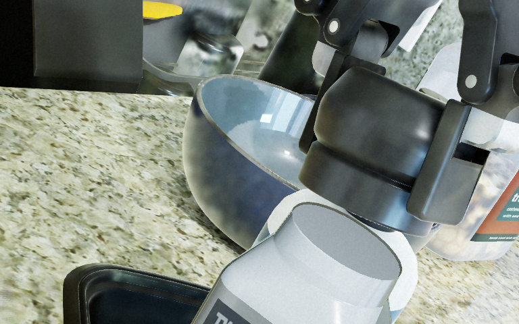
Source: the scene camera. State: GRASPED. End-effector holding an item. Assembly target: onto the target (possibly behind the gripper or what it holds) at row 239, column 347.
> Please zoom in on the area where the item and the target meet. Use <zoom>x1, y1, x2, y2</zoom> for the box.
<zoom>239, 20, 519, 300</zoom>
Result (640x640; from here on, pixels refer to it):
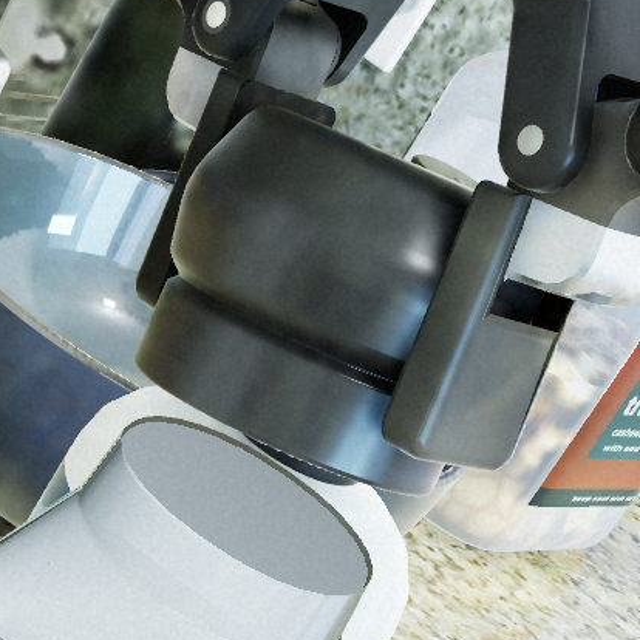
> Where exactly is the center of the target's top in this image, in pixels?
(248, 501)
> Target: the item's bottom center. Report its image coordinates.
(280, 427)
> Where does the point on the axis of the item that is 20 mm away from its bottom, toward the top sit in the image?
(336, 302)
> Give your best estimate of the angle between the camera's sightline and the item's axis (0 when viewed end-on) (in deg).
82
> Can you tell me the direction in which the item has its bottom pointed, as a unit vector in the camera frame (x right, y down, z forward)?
[-0.39, 0.91, 0.14]
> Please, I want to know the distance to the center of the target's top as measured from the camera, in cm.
32.5 cm
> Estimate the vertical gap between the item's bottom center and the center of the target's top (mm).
10.2
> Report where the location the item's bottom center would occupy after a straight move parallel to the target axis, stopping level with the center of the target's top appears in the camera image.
(245, 482)
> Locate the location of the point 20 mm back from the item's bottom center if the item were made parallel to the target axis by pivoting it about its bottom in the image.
(350, 315)
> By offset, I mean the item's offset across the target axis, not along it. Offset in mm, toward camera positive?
-5.7 mm
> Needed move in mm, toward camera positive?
5.7 mm
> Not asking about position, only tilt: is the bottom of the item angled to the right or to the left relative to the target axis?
Right
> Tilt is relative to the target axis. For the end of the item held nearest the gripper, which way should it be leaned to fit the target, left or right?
right
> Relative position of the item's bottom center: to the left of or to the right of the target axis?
Left
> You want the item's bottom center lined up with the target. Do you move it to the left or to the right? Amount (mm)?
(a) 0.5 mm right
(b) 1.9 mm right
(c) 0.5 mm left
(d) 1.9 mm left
b
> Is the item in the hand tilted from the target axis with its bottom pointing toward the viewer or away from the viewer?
Toward
